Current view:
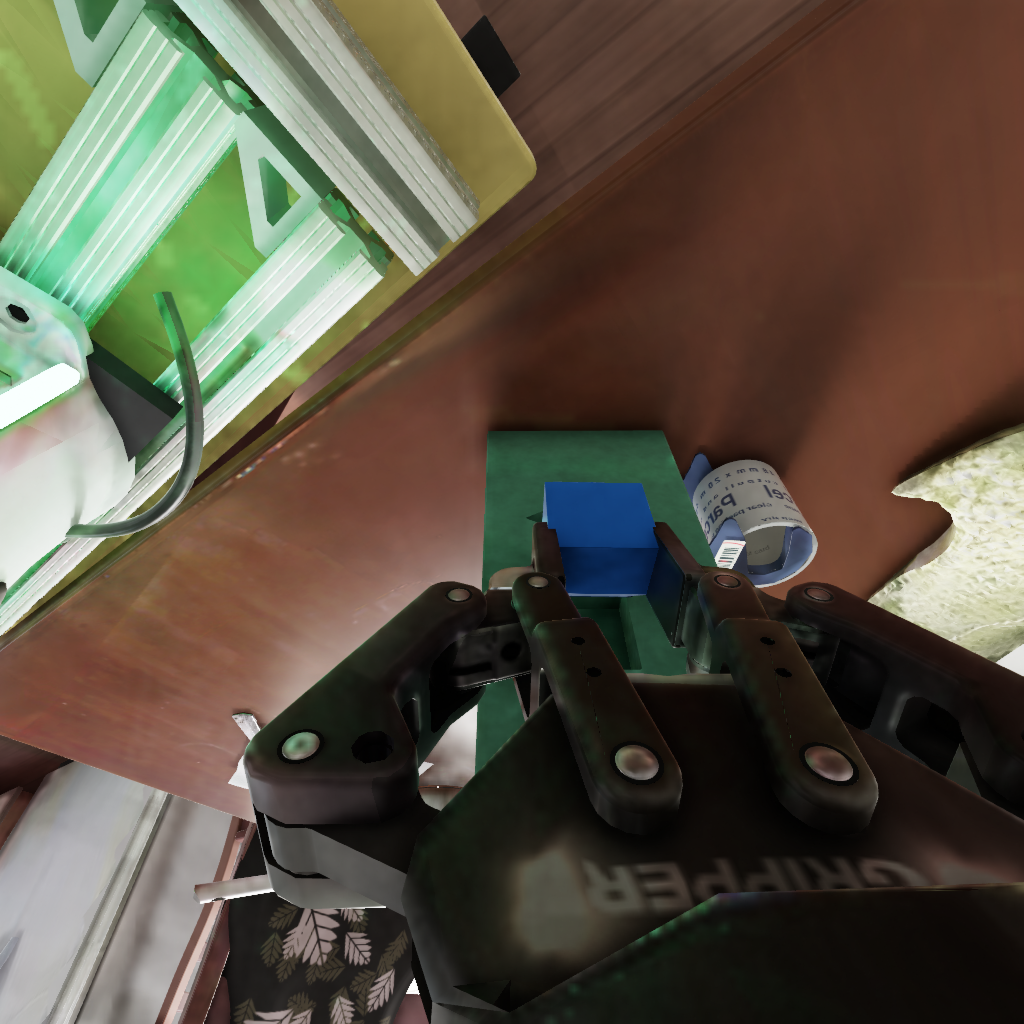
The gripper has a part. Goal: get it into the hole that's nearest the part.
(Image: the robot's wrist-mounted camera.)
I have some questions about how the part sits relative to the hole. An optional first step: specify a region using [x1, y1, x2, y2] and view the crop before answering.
[450, 480, 700, 730]
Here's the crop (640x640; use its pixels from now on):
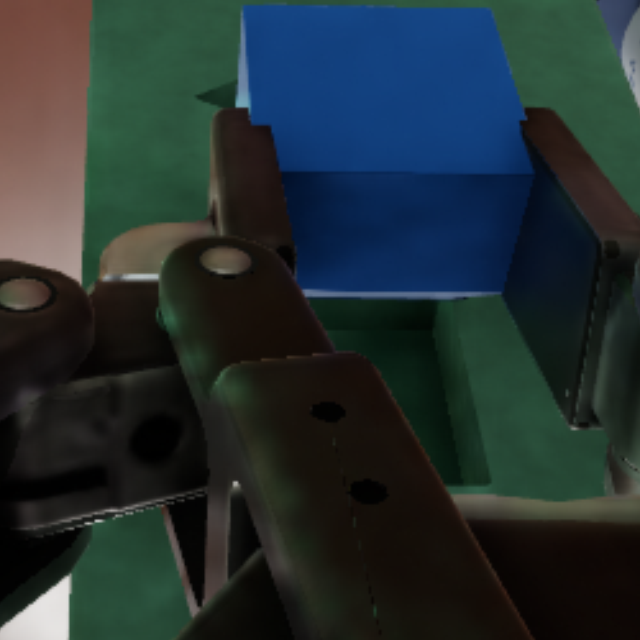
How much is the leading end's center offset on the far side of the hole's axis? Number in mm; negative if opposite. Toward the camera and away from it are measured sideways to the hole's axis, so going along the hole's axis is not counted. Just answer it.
+3.8
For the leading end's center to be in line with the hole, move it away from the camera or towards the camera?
Towards
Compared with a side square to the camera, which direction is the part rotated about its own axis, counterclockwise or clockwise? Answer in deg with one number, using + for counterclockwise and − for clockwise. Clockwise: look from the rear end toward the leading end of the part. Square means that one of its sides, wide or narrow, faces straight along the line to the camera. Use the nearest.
+12
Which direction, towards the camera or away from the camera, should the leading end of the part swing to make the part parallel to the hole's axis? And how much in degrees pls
Away, 3 degrees
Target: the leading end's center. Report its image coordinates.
(361,225)
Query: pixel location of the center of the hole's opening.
(336,371)
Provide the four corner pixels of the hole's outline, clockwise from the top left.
(200,272), (444,270), (492,485), (211,488)
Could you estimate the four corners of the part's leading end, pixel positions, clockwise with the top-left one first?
(250,154), (450,157), (486,306), (260,303)
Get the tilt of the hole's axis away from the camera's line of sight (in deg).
37 degrees
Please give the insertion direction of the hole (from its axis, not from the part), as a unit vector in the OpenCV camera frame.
[0.00, 0.75, 0.66]
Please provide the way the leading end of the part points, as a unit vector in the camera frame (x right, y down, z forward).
[-0.01, 0.78, 0.62]
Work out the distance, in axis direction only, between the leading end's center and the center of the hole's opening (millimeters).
26.3 mm
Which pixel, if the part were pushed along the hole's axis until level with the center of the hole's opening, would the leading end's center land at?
(342,350)
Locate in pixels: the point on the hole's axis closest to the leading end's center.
(354,246)
